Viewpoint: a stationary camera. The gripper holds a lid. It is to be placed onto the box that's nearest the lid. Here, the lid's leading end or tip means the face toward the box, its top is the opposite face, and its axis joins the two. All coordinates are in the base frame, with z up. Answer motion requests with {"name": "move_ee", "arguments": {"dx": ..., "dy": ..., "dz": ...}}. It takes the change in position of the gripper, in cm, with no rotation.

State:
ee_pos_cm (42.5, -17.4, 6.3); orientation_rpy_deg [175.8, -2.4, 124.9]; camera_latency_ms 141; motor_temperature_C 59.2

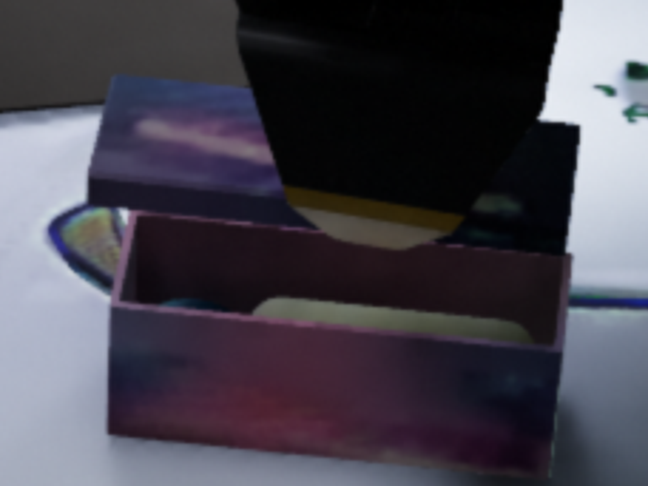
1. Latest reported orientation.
[175.8, -2.4, 124.9]
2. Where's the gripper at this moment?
(42.5, -17.4, 6.3)
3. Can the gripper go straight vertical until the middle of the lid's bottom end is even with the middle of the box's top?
{"name": "move_ee", "arguments": {"dx": 0.0, "dy": 0.0, "dz": -2.7}}
